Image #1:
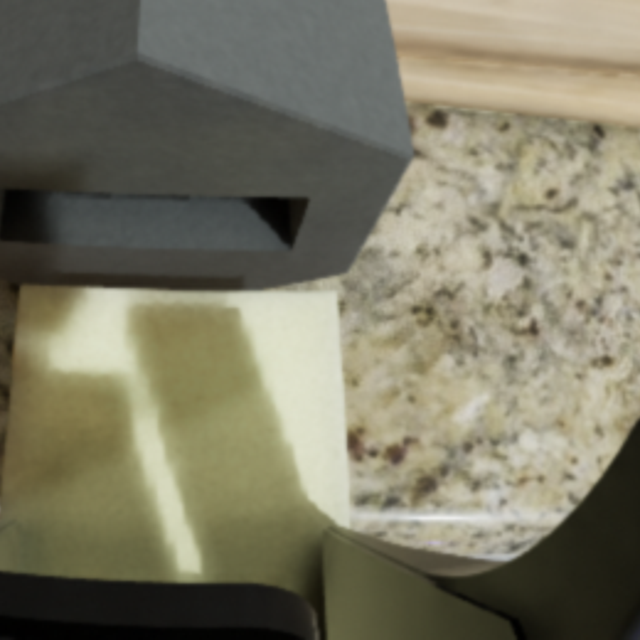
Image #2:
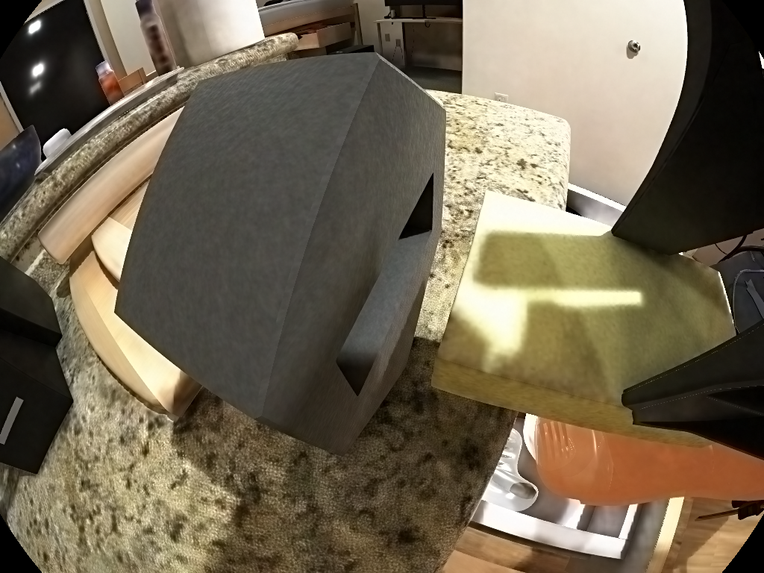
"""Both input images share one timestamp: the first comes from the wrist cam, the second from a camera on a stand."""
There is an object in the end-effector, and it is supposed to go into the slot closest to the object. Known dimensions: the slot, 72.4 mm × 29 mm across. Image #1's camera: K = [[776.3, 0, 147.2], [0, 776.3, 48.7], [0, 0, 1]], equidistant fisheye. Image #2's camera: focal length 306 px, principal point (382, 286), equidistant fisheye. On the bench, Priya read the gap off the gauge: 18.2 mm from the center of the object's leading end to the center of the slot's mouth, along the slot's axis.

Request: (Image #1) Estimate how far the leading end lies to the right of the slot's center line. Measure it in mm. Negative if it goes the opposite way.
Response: 9
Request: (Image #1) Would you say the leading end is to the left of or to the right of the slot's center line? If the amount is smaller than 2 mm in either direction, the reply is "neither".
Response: right
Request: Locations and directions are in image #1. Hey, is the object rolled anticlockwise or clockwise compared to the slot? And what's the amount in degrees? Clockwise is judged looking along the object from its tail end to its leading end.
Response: 0°
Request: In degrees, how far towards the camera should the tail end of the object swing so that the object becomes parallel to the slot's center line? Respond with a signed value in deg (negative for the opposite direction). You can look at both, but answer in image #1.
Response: 0
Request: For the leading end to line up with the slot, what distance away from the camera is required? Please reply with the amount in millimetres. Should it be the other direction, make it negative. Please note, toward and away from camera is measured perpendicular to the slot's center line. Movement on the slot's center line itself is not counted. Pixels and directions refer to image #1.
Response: -5
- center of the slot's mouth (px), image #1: (142, 223)
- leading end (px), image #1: (178, 306)
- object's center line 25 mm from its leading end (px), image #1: (175, 415)
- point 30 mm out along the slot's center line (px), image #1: (136, 349)
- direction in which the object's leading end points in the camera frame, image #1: [0.04, -0.79, 0.61]
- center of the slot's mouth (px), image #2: (399, 274)
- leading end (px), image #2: (462, 278)
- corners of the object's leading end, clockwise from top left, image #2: (485, 188), (476, 235), (428, 387), (434, 356)
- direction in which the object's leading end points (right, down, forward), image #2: [-0.92, -0.26, 0.29]
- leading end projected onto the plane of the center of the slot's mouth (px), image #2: (409, 264)
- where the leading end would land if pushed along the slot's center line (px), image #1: (179, 232)
